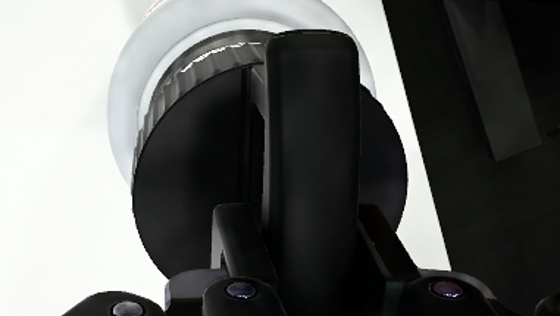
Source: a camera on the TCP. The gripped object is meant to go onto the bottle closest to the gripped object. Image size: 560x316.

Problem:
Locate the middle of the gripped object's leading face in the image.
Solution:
(257, 165)
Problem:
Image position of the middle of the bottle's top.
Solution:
(248, 140)
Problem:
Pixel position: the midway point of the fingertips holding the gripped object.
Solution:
(293, 245)
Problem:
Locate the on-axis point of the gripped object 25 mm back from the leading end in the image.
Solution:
(272, 202)
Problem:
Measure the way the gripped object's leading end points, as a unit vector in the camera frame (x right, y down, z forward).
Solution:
[-0.03, -0.40, 0.92]
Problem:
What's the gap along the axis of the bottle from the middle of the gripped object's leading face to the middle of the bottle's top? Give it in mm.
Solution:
Hard to tell when looking along the axis: about 2 to 26 mm. A look from the side would settle it.
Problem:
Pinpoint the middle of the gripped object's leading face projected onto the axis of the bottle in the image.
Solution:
(252, 153)
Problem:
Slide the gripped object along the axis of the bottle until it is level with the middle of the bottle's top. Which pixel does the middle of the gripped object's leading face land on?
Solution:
(253, 151)
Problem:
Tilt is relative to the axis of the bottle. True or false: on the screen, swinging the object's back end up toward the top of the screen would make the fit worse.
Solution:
False
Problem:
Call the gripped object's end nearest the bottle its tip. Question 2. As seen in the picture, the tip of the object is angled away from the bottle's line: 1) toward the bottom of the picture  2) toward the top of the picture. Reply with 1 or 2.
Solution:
2
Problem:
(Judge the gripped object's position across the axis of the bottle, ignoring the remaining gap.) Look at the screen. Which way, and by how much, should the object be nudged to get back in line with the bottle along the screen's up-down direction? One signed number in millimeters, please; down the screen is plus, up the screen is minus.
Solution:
-3.3 mm
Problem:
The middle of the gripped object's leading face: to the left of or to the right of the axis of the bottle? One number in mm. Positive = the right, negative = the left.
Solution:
+1.4
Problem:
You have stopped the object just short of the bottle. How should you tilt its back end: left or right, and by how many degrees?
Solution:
Left, 3.9°
